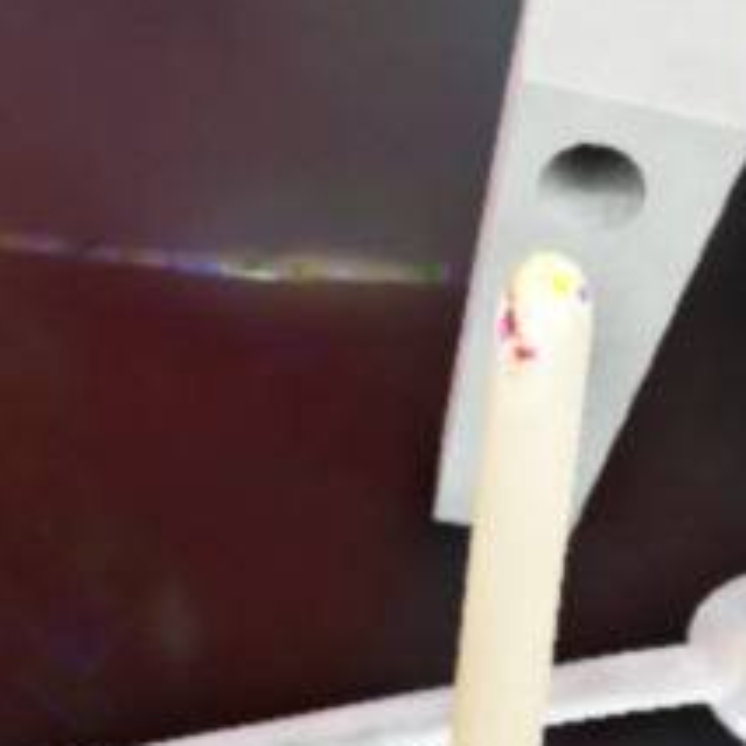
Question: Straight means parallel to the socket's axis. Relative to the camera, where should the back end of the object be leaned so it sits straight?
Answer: Toward the camera
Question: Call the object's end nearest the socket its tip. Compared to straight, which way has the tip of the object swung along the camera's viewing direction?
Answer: Toward the camera
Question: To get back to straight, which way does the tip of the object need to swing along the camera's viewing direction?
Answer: Away from the camera
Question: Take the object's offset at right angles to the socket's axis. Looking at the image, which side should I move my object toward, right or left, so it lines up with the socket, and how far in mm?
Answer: Right, 3 mm
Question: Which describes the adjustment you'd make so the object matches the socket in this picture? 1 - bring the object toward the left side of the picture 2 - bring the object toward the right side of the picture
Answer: 2
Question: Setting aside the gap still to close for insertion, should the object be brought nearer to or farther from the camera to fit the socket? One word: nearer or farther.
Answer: nearer
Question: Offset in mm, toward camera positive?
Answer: -4 mm
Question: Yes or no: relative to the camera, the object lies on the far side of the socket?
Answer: Yes
